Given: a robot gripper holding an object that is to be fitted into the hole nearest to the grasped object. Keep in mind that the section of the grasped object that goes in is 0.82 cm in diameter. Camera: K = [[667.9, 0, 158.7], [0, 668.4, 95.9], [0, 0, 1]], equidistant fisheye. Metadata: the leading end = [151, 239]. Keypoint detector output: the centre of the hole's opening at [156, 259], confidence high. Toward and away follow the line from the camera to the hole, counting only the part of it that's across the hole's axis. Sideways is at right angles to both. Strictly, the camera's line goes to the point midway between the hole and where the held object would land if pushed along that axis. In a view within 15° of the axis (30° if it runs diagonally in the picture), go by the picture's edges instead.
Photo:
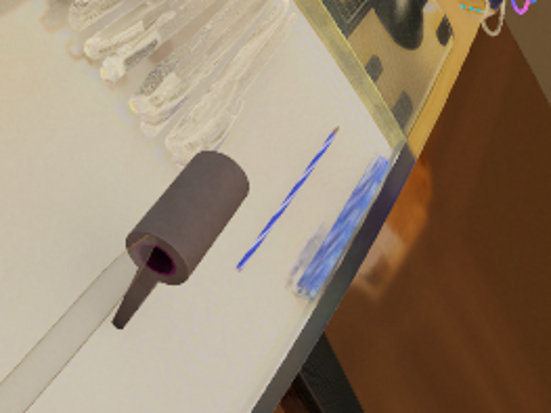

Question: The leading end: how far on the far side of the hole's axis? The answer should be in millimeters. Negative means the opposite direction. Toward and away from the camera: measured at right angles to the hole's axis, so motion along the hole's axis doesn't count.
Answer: -9.8

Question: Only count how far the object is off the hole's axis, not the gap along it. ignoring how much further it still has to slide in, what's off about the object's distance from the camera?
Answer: it's too close

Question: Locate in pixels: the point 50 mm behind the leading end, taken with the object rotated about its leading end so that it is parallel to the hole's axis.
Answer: [42, 370]

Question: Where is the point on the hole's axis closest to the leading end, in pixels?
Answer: [152, 263]

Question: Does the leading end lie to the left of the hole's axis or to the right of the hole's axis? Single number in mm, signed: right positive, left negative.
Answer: -4.7

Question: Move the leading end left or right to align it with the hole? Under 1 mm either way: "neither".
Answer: right

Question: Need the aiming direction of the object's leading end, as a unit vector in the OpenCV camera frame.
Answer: [0.51, -0.47, 0.72]

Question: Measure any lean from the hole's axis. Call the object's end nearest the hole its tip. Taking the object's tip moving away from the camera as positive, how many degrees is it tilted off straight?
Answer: 4°

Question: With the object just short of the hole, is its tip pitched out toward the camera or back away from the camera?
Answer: Back away from the camera

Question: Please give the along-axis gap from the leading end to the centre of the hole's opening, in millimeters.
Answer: 1.9 mm
